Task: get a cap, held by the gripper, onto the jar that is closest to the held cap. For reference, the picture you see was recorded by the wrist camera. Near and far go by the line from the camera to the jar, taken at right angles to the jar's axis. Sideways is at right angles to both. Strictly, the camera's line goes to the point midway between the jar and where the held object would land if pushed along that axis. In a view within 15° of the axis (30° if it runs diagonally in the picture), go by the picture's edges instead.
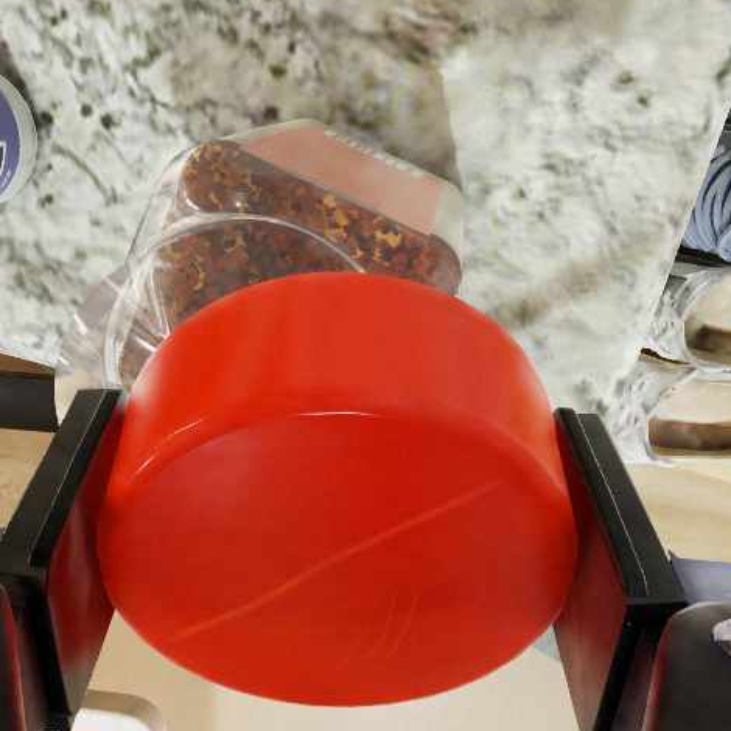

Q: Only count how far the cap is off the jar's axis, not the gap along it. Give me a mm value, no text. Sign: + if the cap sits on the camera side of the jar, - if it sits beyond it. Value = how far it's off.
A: 8.9

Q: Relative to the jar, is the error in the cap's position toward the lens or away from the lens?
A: Toward the lens

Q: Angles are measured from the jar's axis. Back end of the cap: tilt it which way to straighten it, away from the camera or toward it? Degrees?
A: Toward the camera, 16°

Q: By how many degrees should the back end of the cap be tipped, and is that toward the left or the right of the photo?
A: 15°, toward the left.

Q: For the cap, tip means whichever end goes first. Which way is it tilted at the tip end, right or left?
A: left

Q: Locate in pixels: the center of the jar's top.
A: [216, 415]

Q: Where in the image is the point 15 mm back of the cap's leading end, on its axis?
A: [337, 537]

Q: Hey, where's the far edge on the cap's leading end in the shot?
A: [251, 569]

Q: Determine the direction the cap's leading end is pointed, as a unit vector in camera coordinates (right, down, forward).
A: [0.02, -0.66, 0.76]

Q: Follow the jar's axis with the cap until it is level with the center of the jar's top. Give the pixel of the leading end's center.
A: [348, 421]

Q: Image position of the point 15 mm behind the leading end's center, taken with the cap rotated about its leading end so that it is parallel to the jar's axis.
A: [322, 500]
